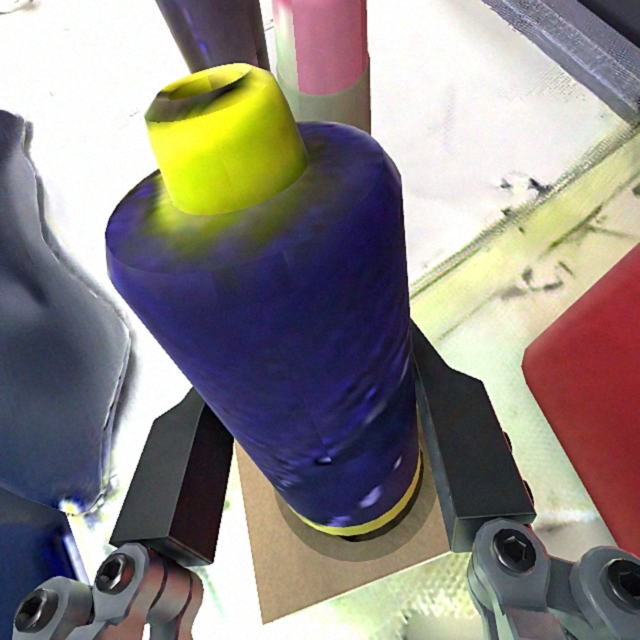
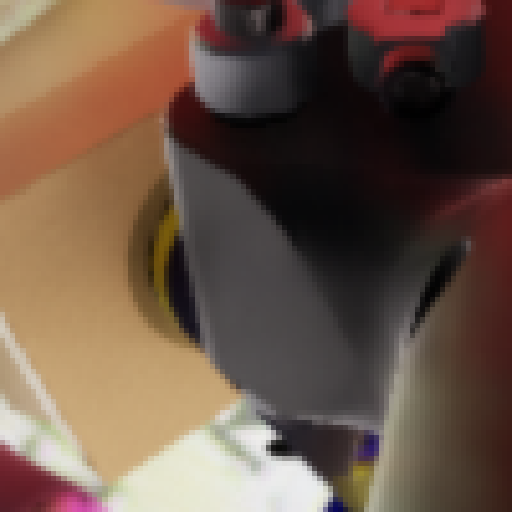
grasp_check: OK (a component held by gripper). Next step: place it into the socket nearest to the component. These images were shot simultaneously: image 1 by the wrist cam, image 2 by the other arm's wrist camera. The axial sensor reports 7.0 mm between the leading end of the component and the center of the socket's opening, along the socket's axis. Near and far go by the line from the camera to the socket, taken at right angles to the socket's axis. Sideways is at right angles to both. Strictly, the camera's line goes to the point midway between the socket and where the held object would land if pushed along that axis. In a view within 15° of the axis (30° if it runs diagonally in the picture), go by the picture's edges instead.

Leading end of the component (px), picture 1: (345, 453)
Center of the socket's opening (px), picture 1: (350, 459)
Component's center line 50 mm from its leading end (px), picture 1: (319, 381)
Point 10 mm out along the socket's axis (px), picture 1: (344, 453)
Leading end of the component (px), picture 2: (251, 256)
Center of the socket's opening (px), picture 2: (240, 243)
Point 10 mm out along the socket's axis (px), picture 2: (259, 259)
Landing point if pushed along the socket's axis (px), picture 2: (238, 244)
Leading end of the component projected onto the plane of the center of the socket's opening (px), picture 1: (349, 457)
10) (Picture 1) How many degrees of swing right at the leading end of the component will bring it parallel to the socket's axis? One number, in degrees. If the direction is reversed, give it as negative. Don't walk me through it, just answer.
6
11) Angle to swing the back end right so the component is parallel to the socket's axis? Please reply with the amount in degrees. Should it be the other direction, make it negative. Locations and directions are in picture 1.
-6
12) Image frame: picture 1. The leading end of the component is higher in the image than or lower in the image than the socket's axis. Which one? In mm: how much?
Higher, 0.7 mm
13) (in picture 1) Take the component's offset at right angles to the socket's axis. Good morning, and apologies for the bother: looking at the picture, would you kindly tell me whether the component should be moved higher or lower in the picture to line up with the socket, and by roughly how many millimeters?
Lower, by 0.7 mm
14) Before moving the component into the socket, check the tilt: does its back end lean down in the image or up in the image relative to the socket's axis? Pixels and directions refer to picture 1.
Up
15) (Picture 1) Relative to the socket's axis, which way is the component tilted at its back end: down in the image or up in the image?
Up
